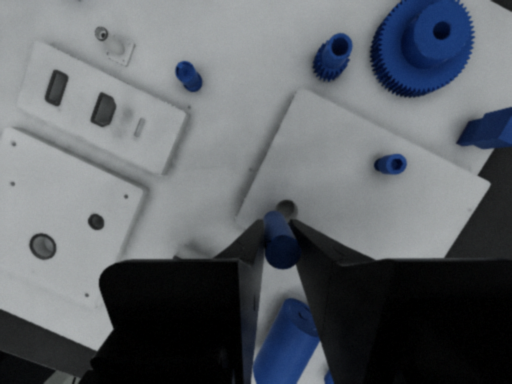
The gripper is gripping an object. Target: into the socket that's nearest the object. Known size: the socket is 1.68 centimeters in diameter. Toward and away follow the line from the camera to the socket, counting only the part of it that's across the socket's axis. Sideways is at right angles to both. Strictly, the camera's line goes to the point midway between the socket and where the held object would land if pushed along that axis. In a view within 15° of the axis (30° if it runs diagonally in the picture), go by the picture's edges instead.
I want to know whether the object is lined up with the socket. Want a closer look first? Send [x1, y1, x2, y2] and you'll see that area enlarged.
[220, 180, 320, 280]
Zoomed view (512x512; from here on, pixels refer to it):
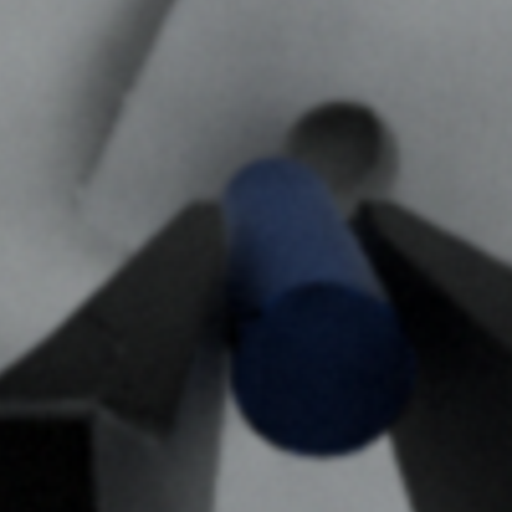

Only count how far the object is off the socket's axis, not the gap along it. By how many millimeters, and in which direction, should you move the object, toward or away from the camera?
2.4 mm toward the camera

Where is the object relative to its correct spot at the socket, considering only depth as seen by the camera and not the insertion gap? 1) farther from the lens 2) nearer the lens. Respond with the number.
1

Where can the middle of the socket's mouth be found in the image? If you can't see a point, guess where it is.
[340, 161]

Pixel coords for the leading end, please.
[275, 211]

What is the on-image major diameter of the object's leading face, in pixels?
115

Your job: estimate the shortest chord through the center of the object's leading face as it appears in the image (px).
110

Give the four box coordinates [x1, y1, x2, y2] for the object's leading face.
[218, 155, 332, 266]

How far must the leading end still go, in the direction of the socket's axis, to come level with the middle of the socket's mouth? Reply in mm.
Hard to tell at this size: roughly 0 to 11 mm. A closer look would settle it.

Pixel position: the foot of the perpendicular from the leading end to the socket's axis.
[342, 164]

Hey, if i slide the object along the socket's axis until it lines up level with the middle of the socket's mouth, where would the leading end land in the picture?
[274, 207]

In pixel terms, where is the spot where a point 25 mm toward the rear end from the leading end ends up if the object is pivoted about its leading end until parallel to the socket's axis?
[292, 272]

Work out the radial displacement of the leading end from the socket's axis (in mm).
11.5
